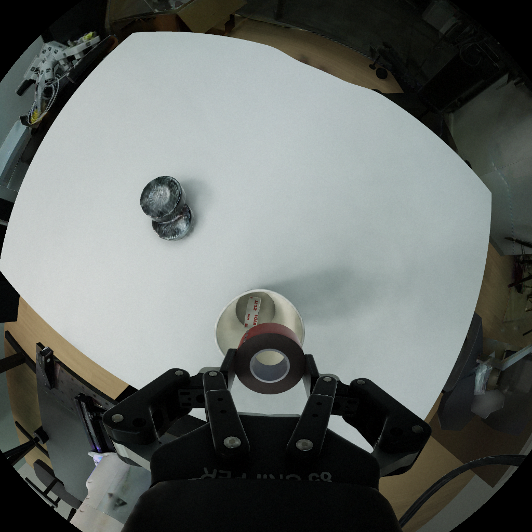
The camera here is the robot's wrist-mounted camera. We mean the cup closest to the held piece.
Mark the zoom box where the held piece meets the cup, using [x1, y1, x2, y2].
[150, 230, 350, 430]
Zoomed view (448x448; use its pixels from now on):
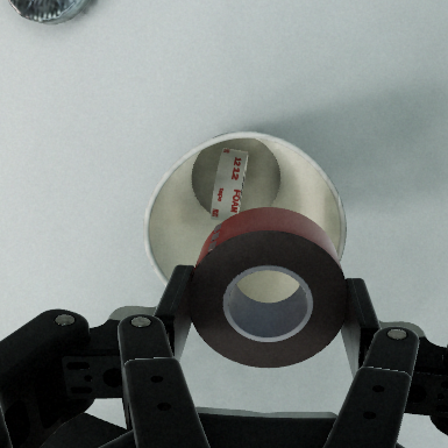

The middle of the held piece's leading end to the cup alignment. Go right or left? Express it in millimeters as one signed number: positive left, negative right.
+5.0

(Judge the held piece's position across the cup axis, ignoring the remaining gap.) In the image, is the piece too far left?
No

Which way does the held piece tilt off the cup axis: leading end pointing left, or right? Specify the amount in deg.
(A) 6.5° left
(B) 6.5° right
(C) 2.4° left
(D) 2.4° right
B

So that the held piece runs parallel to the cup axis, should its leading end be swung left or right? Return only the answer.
Left

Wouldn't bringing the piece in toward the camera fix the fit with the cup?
Yes

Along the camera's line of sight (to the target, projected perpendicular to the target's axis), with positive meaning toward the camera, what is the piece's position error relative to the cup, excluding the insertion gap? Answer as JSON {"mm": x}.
{"mm": -6.9}

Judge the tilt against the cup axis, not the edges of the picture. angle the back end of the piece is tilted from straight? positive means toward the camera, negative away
-2.0°

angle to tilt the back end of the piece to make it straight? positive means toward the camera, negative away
+2.0°

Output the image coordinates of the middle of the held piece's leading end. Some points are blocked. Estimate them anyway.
(267, 272)

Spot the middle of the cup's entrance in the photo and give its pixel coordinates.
(246, 233)

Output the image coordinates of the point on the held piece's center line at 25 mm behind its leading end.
(267, 304)

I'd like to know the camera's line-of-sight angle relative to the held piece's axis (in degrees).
25.0°

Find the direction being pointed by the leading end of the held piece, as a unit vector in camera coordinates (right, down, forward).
[0.02, -0.05, 1.00]

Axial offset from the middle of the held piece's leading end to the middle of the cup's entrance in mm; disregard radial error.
31.9 mm

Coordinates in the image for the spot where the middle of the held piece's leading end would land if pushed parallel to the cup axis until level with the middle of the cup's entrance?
(260, 245)
